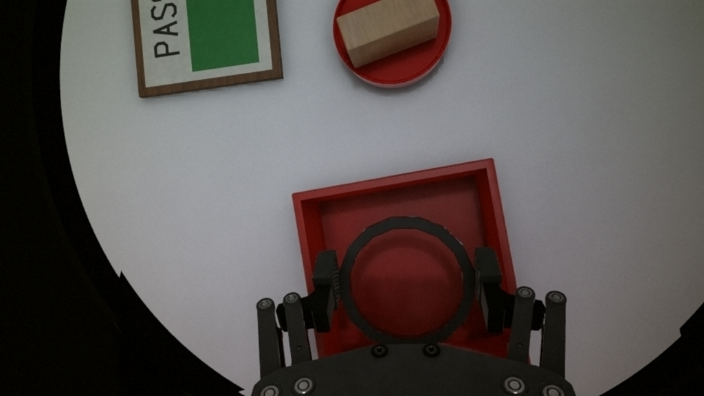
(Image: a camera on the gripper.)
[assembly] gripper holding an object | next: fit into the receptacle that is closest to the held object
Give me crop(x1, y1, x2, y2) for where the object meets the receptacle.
crop(240, 6, 630, 396)
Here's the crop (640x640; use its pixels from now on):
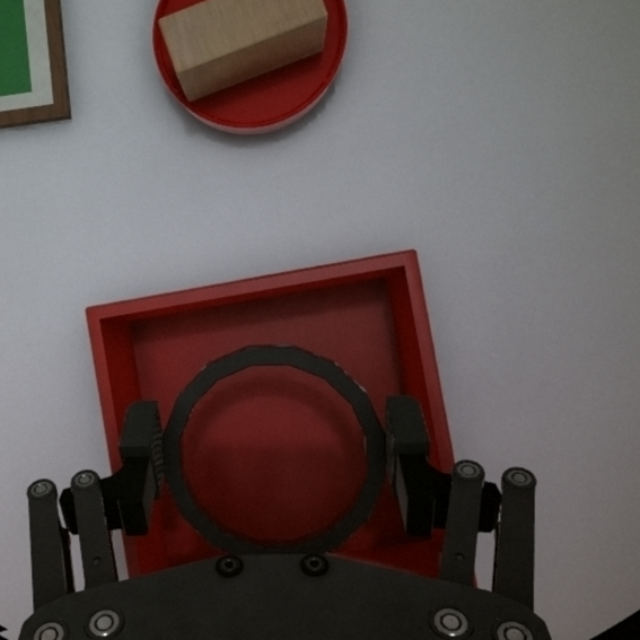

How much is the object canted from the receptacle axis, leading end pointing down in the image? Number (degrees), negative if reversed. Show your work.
Leading end at (272, 451)
10 mm back along its center line: (272, 462)
If it were straight, that would be at (271, 457)
The difference has a component of 4.3 px down in the image
At about 4.07 px/mm, that's 4.3 / 4.07 = 1.1 mm
Its back end leans asin(1.1 / 10) = 6° that way, so its leading end points up in the image
So: -6

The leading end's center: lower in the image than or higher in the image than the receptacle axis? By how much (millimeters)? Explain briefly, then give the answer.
Leading end at (272, 451), receptacle at (274, 446)
Gap along the axis ≈ 7.5 mm
Pushed straight in, it lands at (273, 447)
Its miss has a component of 1.2 px down in the image
Scale that way ≈ 3.73 px/mm
Offset = 1.2 / 3.73 = 0.3 mm
So: 0.3 mm lower
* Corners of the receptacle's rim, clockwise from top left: (97, 317), (405, 263), (463, 583), (147, 622)
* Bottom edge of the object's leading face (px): (273, 558)
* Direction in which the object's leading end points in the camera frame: [0.12, -0.08, 0.99]
